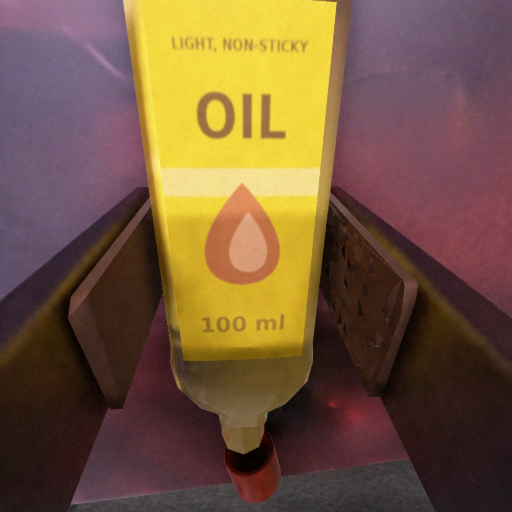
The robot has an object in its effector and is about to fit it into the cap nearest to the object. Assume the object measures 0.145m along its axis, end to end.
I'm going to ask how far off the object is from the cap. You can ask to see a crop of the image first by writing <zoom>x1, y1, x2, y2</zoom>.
<zoom>150, 280, 370, 500</zoom>
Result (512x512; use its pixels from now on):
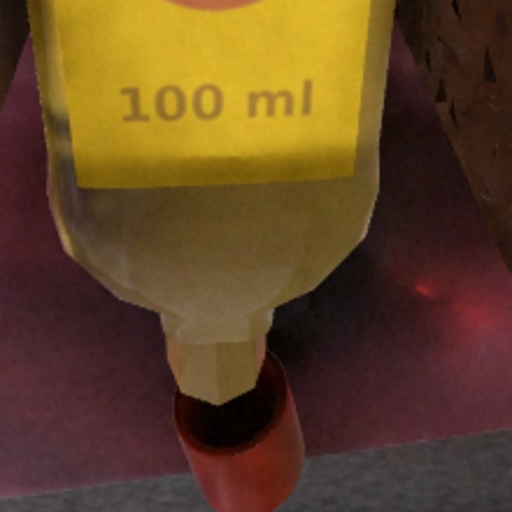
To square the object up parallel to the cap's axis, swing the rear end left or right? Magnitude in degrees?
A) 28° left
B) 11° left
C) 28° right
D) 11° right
B
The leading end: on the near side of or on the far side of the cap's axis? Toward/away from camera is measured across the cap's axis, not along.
near side
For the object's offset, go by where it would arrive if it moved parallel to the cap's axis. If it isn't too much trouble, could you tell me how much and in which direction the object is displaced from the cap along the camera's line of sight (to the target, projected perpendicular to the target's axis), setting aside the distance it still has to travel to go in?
2 mm toward the camera
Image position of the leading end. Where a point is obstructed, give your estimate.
(216, 355)
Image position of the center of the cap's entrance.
(229, 393)
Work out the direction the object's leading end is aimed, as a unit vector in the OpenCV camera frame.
[-0.01, 0.91, 0.42]
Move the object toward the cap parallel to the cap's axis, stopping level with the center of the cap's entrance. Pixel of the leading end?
(231, 401)
